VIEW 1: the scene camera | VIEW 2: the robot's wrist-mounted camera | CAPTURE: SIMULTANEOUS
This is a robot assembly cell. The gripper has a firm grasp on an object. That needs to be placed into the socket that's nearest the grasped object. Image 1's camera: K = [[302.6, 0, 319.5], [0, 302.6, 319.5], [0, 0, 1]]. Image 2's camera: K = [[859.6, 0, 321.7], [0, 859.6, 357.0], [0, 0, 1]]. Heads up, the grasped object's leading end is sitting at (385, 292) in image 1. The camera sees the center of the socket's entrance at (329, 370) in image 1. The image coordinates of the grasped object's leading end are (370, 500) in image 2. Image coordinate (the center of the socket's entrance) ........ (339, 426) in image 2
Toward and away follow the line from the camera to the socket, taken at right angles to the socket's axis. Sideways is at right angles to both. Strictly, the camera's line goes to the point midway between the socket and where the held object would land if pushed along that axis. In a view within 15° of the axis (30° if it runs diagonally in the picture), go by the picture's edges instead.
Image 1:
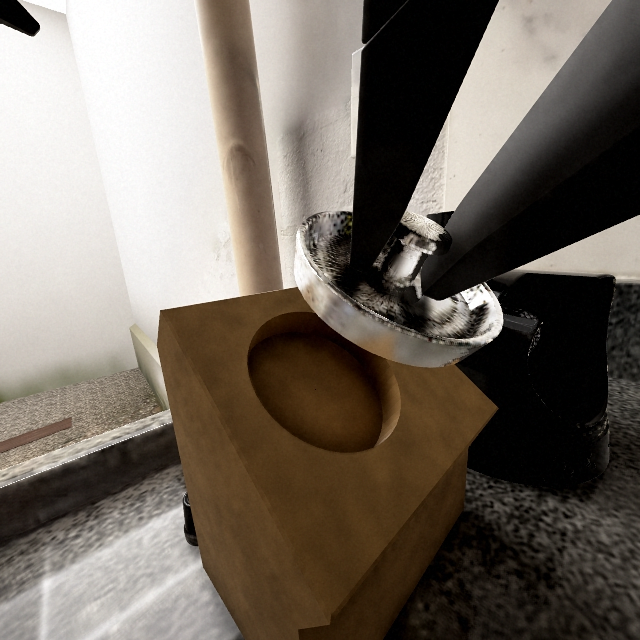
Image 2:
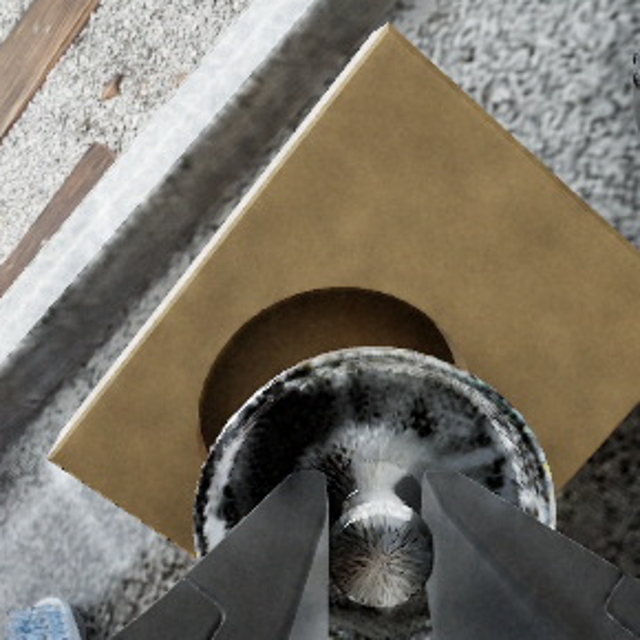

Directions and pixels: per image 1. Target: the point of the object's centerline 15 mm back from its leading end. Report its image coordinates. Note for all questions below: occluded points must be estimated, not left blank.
(419, 232)

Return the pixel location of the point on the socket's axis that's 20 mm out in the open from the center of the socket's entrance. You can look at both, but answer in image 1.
(362, 322)

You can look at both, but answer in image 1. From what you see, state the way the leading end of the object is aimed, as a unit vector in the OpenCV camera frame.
[-0.31, 0.71, 0.63]

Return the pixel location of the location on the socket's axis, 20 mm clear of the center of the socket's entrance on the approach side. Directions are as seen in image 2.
(356, 471)

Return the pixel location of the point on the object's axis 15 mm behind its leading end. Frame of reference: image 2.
(380, 554)

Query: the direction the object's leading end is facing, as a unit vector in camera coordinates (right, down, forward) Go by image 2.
[-0.02, -0.25, 0.97]

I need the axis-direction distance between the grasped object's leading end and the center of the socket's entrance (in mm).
30 mm

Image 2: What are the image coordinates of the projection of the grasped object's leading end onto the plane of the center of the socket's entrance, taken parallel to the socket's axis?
(340, 427)

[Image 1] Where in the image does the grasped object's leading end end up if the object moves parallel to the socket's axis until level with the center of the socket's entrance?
(330, 370)

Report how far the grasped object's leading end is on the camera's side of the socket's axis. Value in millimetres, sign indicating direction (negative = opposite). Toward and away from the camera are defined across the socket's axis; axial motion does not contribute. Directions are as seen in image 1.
0

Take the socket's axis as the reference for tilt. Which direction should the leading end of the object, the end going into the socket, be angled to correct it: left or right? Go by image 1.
left

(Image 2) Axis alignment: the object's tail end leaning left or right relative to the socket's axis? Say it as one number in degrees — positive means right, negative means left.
-5

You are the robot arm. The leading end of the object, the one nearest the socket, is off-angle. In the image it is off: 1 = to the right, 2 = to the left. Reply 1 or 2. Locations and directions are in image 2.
1
